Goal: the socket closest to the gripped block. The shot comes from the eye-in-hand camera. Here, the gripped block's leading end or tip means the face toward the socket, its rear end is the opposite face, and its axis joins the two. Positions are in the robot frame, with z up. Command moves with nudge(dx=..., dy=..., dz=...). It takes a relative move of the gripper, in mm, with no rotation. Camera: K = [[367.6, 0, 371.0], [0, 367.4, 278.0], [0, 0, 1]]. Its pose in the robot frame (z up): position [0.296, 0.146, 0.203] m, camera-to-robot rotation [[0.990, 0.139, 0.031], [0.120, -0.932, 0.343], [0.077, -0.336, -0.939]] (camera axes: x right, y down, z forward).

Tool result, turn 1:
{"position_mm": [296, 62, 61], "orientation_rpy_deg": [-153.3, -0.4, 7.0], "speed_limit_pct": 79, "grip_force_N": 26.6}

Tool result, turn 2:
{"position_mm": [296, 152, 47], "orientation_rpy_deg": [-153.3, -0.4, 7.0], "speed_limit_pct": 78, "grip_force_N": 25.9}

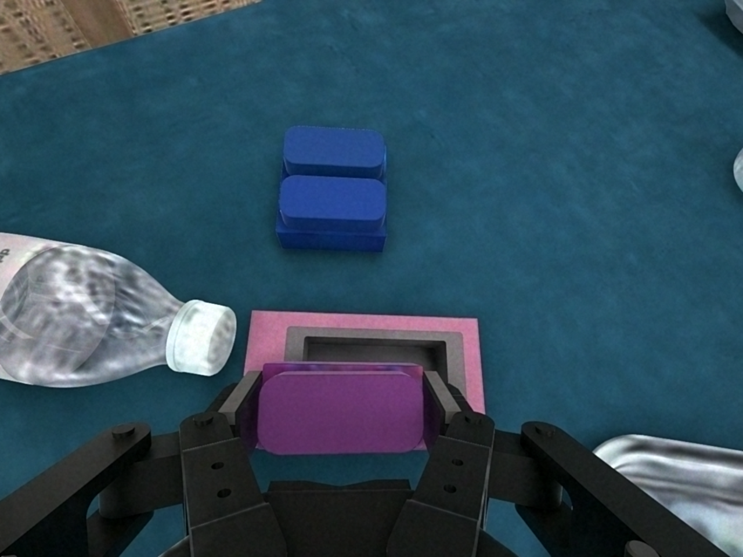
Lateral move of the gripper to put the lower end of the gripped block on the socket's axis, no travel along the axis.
nudge(dx=13, dy=11, dz=0)
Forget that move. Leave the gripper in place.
nudge(dx=0, dy=0, dz=0)
